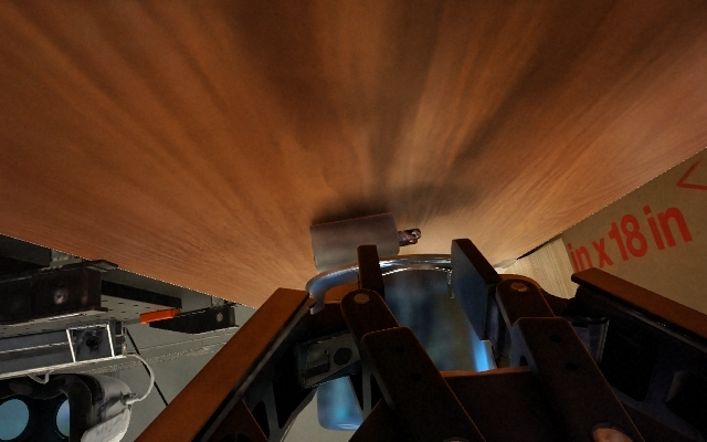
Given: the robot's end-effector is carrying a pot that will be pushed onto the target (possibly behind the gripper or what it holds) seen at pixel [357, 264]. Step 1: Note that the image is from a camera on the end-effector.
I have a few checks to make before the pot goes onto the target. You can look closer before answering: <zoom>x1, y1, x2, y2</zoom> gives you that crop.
<zoom>280, 140, 550, 410</zoom>
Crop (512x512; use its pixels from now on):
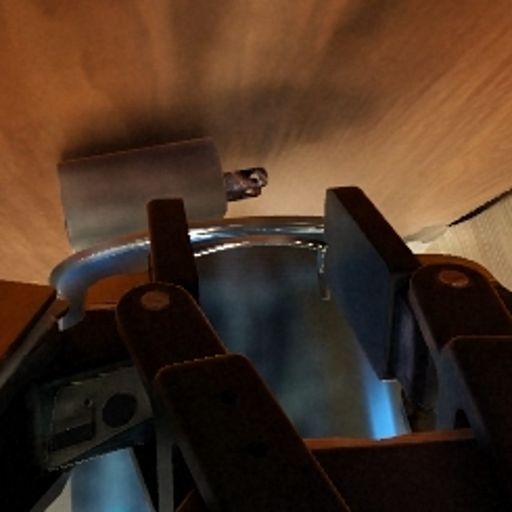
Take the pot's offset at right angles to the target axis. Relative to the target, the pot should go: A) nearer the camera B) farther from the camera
B
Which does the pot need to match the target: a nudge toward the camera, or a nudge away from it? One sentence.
It needs a nudge away from the camera.
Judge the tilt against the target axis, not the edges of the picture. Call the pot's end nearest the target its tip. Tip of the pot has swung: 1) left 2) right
2
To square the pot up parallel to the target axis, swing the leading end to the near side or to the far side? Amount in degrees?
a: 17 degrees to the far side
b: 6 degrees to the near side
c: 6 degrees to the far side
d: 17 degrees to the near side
b
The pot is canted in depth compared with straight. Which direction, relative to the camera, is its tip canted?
Away from the camera
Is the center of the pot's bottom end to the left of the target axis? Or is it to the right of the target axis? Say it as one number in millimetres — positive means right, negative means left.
19
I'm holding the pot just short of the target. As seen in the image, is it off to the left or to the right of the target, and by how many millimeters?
To the right, 19 mm
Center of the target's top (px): [147, 234]
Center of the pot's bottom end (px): [219, 266]
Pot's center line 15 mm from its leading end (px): [225, 319]
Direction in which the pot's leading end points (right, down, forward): [-0.08, -0.93, 0.37]
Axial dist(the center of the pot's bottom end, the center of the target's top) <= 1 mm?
No
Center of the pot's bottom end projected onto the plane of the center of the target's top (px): [208, 215]
